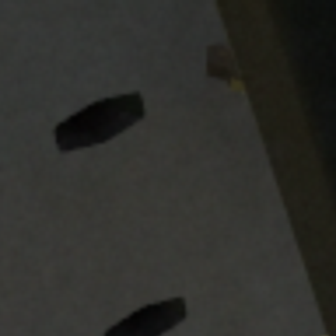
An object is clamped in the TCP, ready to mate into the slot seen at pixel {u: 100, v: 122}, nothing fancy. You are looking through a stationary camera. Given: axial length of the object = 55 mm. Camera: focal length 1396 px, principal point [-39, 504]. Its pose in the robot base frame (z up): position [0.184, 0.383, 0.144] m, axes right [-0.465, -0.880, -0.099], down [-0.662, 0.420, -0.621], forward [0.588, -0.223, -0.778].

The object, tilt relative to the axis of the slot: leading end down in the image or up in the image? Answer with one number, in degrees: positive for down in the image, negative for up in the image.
-10

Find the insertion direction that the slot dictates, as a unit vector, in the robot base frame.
[0.92, 0.00, -0.38]

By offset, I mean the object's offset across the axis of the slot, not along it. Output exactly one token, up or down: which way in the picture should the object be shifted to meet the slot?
down

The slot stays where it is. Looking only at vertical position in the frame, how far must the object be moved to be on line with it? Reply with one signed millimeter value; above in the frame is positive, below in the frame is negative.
-8.7 mm

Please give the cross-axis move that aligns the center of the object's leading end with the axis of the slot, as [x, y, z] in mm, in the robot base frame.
[-1.7, 9.3, -4.2]

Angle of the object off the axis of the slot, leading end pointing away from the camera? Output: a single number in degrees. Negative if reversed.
-7

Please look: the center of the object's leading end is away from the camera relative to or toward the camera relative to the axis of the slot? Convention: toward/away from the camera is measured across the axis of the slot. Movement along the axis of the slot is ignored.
away

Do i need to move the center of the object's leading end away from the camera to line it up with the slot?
no

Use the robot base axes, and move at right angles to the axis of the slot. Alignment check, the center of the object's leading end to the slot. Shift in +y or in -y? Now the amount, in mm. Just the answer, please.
+y, 9.3 mm

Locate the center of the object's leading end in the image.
[210, 50]

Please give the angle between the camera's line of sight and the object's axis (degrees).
40°

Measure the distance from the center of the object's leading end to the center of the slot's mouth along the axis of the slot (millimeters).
7.1 mm

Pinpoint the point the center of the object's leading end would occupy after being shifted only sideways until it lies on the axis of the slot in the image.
[135, 133]

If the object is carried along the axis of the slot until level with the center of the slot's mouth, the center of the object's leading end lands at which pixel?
[171, 43]
